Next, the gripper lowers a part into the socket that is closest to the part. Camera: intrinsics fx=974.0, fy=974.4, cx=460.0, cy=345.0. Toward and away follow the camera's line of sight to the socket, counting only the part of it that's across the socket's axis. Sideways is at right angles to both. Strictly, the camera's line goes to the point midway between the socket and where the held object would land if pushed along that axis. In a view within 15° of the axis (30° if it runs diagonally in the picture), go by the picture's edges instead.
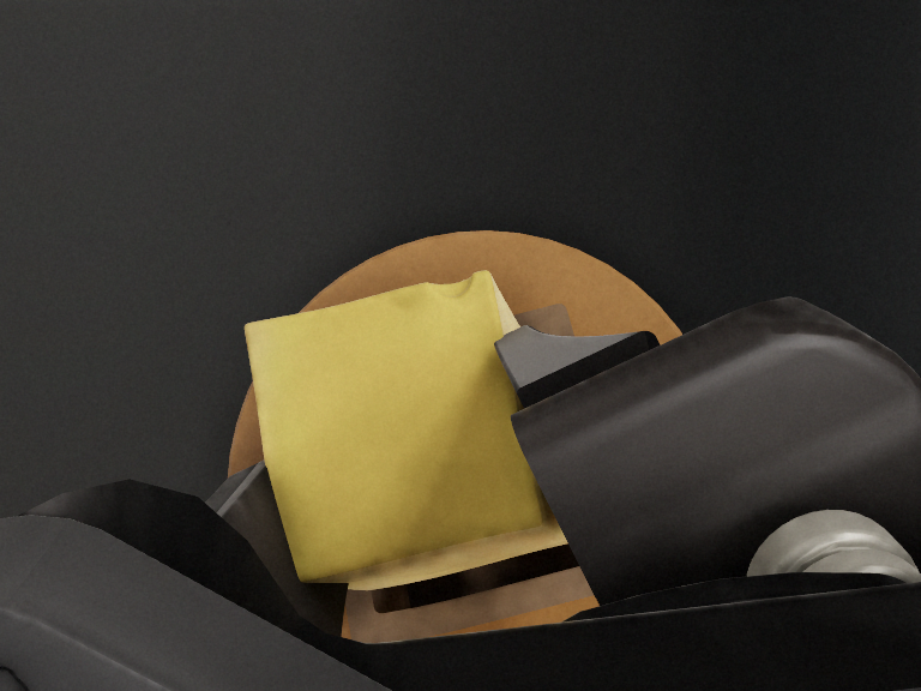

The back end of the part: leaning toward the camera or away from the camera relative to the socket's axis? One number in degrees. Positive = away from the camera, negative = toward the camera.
0

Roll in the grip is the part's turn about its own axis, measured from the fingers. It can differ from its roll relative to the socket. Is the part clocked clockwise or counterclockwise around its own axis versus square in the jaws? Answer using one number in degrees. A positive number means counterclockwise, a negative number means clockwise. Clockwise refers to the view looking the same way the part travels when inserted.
-11

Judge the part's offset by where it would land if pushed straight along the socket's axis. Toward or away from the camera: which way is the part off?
Away from the camera

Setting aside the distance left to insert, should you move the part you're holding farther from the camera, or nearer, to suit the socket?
Nearer

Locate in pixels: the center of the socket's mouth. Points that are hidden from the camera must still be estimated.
(462, 471)

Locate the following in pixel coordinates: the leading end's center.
(447, 460)

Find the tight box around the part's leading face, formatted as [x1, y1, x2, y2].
[329, 330, 579, 594]

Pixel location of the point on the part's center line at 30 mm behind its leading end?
(394, 428)

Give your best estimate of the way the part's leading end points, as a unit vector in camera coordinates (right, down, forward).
[0.22, 0.25, 0.94]

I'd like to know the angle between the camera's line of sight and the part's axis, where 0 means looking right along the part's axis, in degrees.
16°

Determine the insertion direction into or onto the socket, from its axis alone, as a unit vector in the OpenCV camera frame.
[0.23, 0.25, 0.94]

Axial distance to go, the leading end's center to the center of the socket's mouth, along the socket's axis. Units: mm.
Can't tell exactly from nearly end-on: roughly 0 to 11 mm. A side view would settle it.

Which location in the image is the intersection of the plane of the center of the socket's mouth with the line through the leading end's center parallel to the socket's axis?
(448, 460)
